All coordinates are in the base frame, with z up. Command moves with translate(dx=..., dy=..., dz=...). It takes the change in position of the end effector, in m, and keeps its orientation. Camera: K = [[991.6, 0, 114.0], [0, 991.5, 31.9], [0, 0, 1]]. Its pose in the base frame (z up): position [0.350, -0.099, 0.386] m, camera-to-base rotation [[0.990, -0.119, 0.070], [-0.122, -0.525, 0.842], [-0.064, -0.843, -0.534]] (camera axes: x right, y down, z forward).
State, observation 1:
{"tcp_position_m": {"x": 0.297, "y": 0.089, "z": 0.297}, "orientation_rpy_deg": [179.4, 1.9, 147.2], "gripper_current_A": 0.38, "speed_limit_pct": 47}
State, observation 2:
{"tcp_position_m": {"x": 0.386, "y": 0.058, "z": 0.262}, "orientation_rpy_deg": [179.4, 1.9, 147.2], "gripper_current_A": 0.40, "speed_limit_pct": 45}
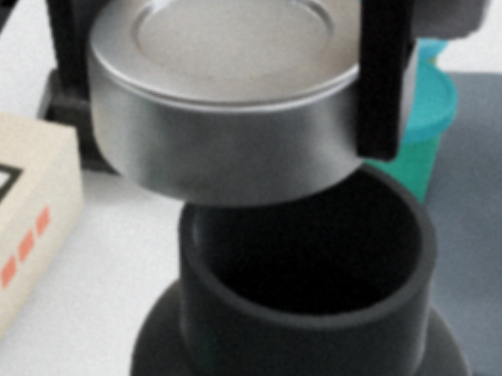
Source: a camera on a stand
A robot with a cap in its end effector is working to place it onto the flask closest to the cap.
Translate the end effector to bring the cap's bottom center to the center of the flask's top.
translate(dx=0.009, dy=-0.022, dz=-0.011)

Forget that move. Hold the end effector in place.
translate(dx=0.000, dy=0.000, dz=0.000)
